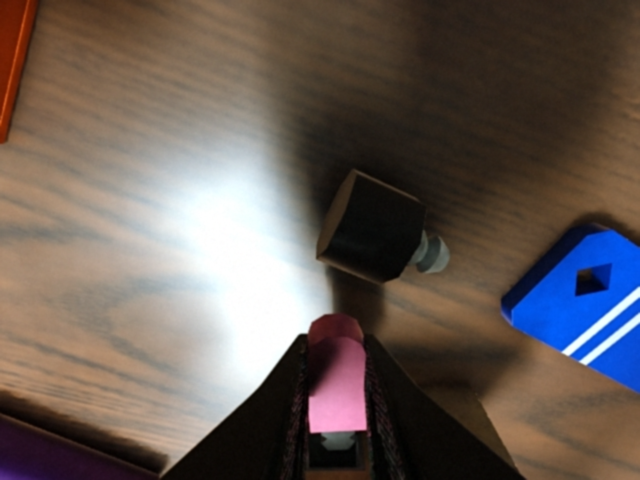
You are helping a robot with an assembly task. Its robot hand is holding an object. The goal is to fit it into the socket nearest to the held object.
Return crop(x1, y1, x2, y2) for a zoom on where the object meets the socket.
crop(220, 250, 450, 480)
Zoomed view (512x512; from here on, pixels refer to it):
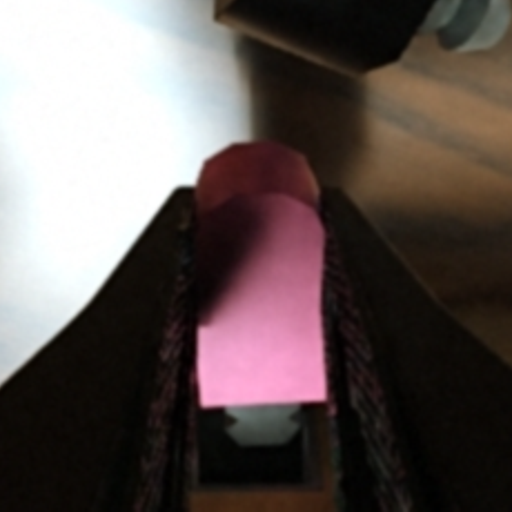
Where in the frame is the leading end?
(262, 430)
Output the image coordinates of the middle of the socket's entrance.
(250, 446)
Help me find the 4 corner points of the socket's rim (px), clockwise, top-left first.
(194, 411), (304, 411), (312, 483), (190, 484)
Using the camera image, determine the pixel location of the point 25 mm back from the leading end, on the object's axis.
(260, 333)
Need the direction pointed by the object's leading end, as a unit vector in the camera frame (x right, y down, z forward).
[0.04, 0.92, 0.40]
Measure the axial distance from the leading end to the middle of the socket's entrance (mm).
7.6 mm
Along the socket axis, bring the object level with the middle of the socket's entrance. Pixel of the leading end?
(263, 457)
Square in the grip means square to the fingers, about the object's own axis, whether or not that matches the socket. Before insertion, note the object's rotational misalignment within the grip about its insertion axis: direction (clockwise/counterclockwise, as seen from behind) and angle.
Counterclockwise, 3°
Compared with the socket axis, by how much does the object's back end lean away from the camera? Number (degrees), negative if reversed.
0
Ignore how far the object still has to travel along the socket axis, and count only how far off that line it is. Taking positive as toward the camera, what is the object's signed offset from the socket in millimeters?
+1.9 mm
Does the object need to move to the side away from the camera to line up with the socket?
Yes
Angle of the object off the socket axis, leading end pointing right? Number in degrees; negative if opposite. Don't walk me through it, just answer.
1
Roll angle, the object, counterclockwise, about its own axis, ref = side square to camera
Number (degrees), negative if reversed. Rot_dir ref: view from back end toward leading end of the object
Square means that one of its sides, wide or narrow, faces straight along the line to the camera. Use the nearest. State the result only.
3
